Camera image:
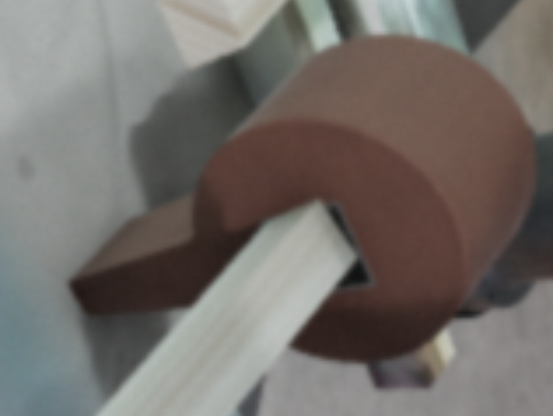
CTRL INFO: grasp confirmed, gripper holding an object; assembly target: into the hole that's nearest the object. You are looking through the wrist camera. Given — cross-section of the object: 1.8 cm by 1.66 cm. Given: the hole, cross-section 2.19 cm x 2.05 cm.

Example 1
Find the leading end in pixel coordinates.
(311, 239)

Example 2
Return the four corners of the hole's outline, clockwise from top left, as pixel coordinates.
(264, 223), (336, 205), (370, 282), (299, 293)

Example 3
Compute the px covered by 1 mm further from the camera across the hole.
3.2

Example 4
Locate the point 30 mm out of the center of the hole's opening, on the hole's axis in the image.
(253, 327)

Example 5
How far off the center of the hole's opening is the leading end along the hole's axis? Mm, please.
0.2 mm

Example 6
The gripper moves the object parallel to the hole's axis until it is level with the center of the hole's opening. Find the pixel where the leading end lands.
(312, 238)

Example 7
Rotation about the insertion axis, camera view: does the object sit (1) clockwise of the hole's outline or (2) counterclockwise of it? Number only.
2

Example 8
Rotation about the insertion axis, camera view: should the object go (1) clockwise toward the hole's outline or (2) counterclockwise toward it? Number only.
1

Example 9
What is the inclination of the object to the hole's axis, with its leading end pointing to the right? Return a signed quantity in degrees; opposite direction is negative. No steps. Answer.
0

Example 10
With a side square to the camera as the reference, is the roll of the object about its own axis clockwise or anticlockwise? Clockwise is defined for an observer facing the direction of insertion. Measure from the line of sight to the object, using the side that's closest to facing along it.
clockwise

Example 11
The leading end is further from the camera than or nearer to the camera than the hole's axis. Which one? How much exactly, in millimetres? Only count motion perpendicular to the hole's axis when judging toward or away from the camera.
2.6 mm nearer

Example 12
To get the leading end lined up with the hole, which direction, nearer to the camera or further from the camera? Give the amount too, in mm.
2.6 mm further
